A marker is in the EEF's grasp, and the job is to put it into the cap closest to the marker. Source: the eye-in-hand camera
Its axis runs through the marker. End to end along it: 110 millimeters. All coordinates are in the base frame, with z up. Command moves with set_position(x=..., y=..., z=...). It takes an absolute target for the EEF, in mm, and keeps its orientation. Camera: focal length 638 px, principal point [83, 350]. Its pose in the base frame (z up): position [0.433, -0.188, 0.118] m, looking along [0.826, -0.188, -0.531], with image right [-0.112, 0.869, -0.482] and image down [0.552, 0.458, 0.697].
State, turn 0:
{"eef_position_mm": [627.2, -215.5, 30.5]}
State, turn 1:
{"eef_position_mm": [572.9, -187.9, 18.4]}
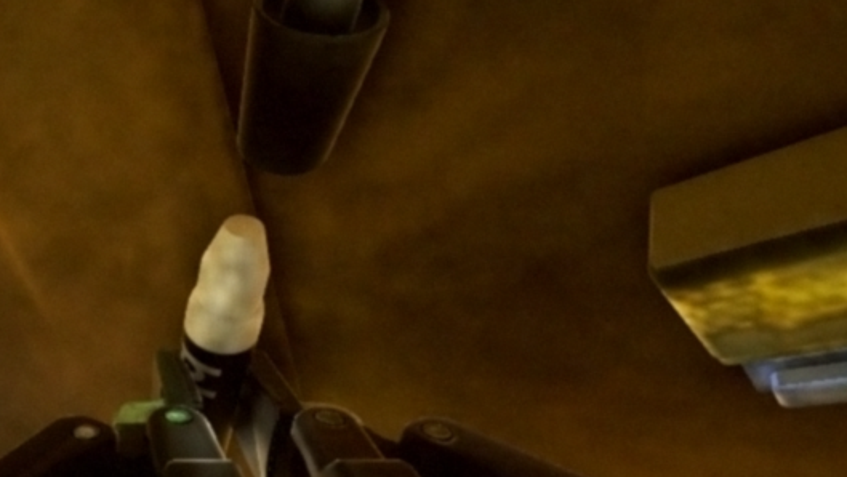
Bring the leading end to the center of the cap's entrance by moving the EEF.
set_position(x=551.2, y=-187.3, z=21.2)
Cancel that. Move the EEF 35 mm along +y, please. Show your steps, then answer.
Now at [572.9, -187.9, 18.4]
Move by [0.0, 35.0, 0.0]
x: 572.9 + 0.0 = 572.9
y: -187.9 + 35.0 = -152.9
z: 18.4 + 0.0 = 18.4
=> set_position(x=572.9, y=-152.9, z=18.4)
